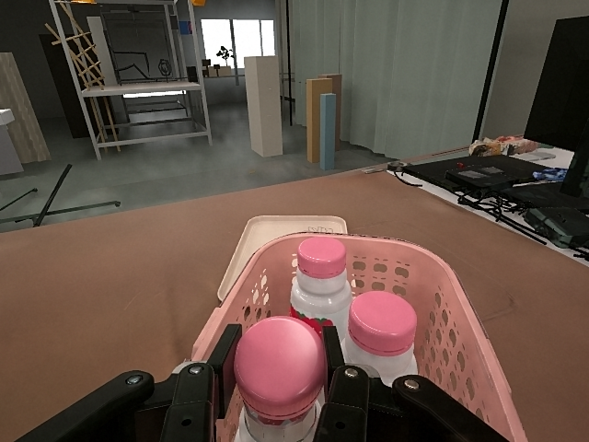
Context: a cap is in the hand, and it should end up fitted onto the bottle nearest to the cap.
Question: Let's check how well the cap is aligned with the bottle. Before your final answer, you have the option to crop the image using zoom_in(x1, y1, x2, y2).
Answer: zoom_in(190, 272, 360, 442)
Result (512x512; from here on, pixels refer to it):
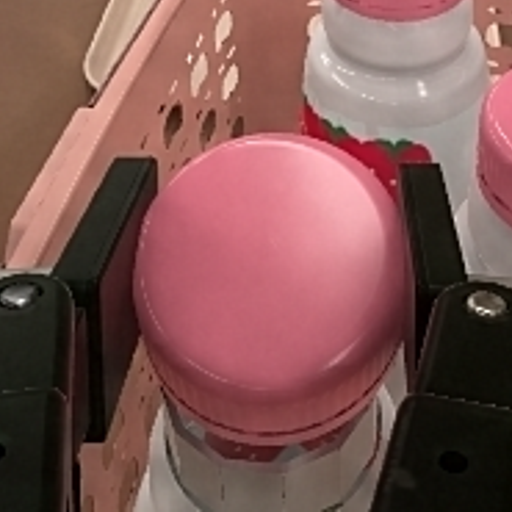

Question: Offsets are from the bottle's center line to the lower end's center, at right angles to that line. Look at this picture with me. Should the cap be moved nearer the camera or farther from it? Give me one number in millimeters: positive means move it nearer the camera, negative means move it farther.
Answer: +1.6 mm

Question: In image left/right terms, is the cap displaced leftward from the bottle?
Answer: No

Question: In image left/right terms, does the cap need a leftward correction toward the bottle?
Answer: Yes

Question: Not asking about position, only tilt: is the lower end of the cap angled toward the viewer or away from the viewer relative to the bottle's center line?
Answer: away

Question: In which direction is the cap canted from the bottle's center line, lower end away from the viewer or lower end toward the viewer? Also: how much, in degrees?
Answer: away, 14°

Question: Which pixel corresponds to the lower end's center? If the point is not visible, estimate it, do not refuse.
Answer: [274, 299]

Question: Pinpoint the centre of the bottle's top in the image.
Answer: [269, 362]

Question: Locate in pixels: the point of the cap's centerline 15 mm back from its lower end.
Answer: [270, 251]

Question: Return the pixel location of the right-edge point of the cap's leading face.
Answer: [404, 284]

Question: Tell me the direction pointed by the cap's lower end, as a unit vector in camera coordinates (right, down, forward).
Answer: [0.01, 0.76, 0.65]

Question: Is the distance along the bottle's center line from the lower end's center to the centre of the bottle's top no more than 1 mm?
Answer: no

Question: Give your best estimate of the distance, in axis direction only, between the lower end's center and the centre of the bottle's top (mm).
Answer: 12.1 mm

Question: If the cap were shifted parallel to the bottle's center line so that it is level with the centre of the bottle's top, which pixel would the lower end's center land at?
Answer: [278, 352]

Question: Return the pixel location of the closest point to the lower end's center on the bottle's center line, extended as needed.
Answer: [265, 309]

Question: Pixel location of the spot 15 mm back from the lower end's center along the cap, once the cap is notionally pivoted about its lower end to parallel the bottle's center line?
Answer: [269, 229]
